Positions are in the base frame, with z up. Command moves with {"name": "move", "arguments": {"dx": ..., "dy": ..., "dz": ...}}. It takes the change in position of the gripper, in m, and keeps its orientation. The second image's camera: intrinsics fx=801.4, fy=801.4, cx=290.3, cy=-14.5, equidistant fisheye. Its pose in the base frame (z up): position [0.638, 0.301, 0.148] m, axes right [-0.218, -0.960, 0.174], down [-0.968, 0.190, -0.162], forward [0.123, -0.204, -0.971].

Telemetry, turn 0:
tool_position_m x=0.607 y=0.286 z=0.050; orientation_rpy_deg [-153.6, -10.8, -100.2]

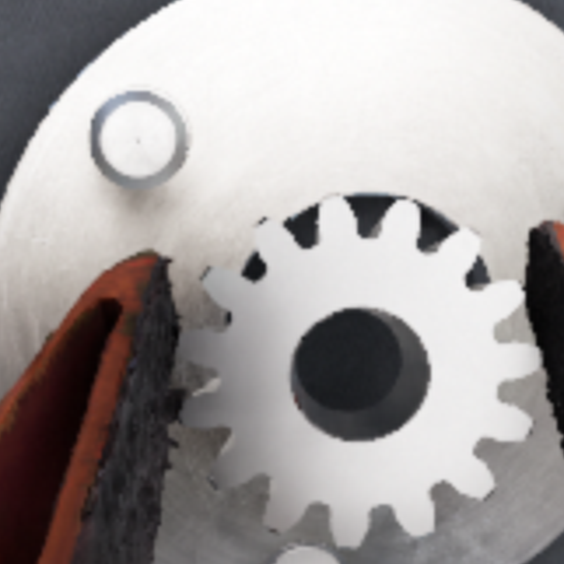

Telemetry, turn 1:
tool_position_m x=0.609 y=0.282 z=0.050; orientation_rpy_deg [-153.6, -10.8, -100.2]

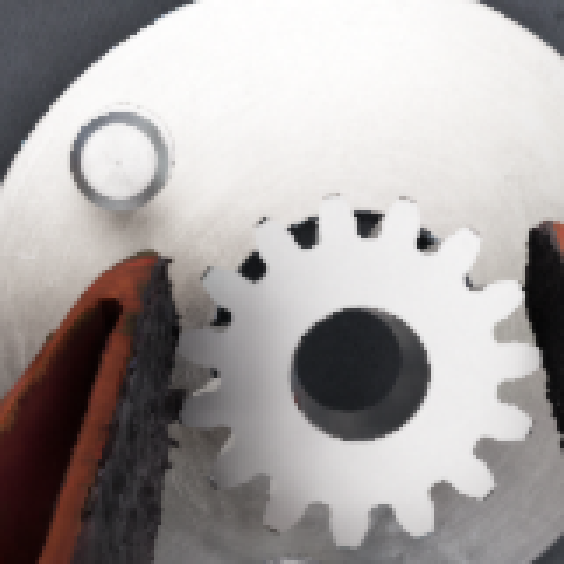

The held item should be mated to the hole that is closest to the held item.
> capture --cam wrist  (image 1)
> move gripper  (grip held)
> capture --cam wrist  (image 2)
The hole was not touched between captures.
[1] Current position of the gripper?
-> x=0.609 y=0.282 z=0.050
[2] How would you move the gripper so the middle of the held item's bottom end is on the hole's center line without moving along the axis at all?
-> {"name": "move", "arguments": {"dx": -0.009, "dy": -0.006, "dz": 0.000}}
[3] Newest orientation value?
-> [-153.6, -10.8, -100.2]
